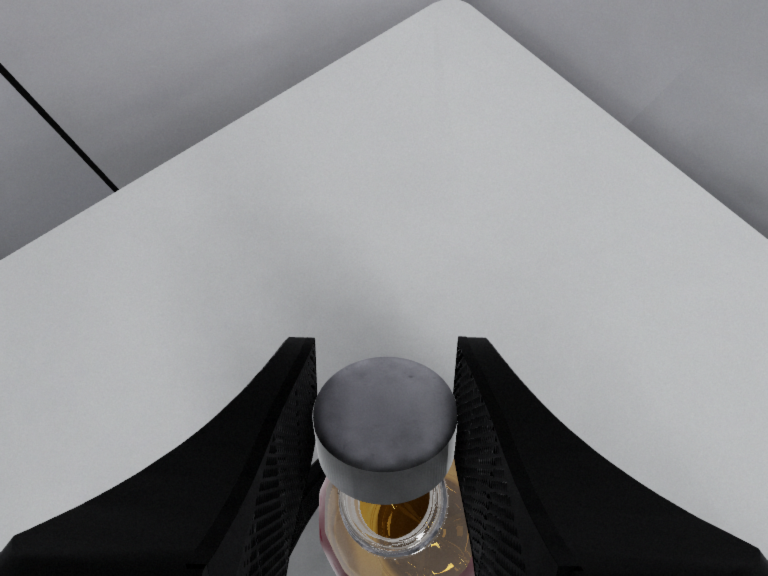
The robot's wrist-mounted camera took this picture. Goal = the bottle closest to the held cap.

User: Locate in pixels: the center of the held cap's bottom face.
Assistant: (386, 443)
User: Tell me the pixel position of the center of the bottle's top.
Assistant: (387, 491)
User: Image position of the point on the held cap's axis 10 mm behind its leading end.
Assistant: (385, 413)
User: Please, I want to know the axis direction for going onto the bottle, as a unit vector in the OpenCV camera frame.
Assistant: [0.12, 0.43, 0.89]
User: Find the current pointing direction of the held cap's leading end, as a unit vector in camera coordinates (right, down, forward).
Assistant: [0.02, 0.79, 0.61]
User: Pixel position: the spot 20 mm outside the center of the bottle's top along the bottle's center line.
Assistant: (376, 481)
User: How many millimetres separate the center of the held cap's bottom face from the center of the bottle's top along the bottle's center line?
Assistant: Can't tell exactly when looking along the axis: probably 15 to 31 mm. A look from the side would settle it.
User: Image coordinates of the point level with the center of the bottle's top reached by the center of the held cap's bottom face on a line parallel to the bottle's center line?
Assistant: (397, 460)
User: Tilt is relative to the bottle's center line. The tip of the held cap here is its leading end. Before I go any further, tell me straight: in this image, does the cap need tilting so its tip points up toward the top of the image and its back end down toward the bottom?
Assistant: Yes
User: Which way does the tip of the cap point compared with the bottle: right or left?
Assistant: Left
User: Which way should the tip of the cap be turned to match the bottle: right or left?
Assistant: Right
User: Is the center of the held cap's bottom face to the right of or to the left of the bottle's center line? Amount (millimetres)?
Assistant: 3 mm right
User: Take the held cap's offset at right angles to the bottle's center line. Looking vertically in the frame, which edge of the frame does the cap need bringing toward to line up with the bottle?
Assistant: The bottom edge
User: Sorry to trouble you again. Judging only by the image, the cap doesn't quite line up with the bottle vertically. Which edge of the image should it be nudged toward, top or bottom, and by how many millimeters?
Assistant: Bottom, 7 mm
